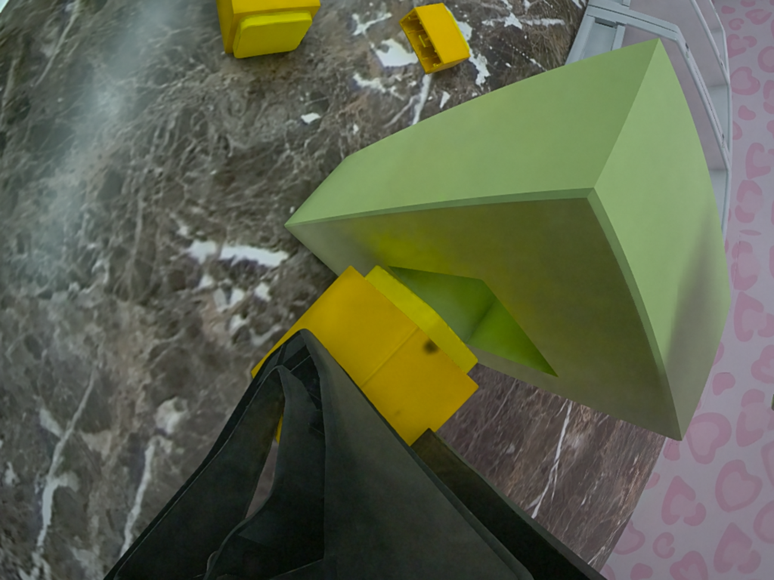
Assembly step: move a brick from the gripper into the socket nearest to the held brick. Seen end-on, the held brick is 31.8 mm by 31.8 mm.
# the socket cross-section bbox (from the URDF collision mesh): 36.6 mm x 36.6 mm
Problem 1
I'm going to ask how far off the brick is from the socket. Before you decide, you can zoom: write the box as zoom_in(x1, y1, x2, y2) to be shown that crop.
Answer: zoom_in(230, 120, 630, 520)
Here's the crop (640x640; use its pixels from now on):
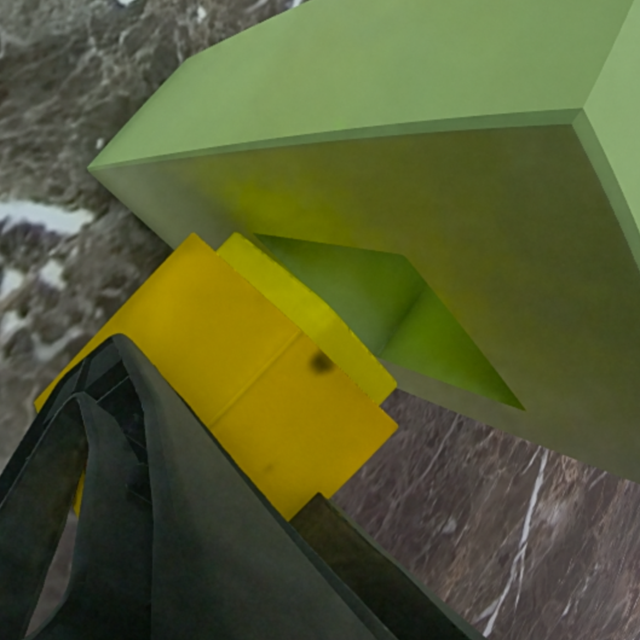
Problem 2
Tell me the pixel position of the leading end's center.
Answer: (317, 307)
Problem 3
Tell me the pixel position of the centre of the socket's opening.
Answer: (386, 319)
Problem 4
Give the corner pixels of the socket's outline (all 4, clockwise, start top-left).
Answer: (251, 232), (404, 254), (527, 412), (376, 357)
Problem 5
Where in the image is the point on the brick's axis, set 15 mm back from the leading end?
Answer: (250, 378)
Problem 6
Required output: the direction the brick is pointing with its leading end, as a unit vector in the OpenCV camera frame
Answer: [0.69, -0.72, 0.04]
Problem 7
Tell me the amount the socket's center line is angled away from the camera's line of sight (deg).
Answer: 74.0
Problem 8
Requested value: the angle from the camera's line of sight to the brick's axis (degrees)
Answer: 86.0
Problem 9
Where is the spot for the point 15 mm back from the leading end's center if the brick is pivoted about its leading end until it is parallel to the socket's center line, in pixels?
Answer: (259, 386)
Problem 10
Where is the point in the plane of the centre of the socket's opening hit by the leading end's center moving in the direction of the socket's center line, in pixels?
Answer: (333, 286)
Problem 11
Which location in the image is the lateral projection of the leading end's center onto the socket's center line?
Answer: (371, 342)
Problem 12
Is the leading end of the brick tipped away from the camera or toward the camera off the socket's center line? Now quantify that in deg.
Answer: 8.8° toward
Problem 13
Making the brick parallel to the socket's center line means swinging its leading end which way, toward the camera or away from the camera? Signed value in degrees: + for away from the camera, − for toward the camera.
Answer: +8.8
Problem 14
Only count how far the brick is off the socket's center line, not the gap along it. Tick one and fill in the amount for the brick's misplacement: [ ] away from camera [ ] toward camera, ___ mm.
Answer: Away from camera, 2 mm
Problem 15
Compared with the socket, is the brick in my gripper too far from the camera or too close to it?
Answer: It's too far from the camera.
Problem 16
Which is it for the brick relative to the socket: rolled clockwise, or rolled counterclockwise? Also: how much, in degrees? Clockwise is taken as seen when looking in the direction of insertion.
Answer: 13.7° clockwise
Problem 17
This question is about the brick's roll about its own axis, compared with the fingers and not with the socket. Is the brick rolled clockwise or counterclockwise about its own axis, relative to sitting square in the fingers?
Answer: Clockwise
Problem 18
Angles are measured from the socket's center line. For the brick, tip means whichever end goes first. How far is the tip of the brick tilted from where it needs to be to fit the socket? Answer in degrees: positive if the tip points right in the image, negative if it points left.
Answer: +7.6°
